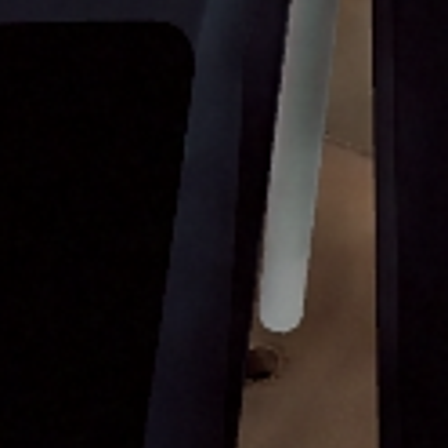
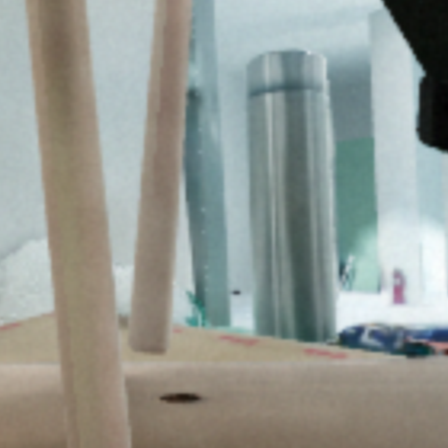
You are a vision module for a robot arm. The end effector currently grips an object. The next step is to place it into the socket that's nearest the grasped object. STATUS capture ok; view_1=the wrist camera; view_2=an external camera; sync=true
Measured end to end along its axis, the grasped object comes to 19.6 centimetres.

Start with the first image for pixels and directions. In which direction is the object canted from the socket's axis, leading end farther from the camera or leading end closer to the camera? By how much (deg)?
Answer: Farther, 12°
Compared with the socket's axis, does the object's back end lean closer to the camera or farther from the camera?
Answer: Closer
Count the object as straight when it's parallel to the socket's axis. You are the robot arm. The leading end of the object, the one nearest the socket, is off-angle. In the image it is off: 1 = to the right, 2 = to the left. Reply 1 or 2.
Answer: 2
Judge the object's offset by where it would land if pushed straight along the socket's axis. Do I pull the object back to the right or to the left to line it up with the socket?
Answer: left
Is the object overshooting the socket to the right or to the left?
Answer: right
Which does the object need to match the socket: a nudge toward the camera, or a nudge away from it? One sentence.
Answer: It needs a nudge toward the camera.
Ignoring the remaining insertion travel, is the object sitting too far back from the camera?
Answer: Yes.
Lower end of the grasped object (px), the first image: (280, 316)
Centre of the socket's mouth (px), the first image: (258, 363)
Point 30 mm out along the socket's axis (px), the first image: (226, 158)
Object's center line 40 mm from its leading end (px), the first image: (304, 77)
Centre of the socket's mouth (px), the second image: (179, 398)
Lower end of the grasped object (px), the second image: (148, 352)
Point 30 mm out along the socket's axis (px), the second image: (170, 119)
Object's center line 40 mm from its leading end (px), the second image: (172, 23)
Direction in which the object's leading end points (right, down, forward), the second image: [-0.08, 0.97, -0.24]
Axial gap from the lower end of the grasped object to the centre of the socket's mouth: 4.7 mm
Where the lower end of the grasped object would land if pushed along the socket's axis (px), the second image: (149, 396)
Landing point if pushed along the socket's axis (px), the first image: (284, 345)
